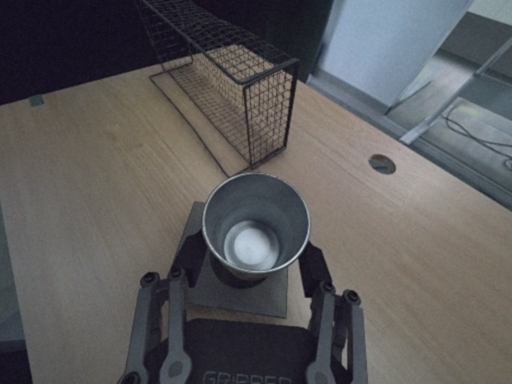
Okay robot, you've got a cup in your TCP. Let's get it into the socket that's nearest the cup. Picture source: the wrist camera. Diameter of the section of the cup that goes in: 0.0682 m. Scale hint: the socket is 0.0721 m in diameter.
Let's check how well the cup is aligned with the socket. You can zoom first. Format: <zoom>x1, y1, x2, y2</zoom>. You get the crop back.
<zoom>190, 200, 330, 340</zoom>
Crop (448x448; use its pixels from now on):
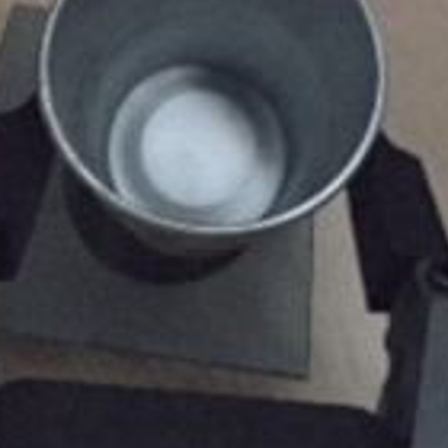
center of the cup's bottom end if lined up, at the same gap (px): (170, 163)

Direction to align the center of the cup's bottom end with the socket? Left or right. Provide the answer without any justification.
left

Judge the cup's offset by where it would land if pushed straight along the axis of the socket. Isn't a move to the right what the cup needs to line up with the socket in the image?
No
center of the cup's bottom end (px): (198, 148)
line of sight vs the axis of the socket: 13.6 degrees

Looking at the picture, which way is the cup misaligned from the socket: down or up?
Up

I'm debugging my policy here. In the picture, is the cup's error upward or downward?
Upward
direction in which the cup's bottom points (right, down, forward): [-0.06, 0.52, 0.85]
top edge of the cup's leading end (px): (199, 56)
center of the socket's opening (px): (170, 165)
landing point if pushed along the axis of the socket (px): (198, 150)

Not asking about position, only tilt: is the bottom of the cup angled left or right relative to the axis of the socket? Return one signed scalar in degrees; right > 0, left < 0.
0.0

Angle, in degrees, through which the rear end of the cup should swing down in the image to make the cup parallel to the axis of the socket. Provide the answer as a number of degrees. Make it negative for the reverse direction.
-0.4
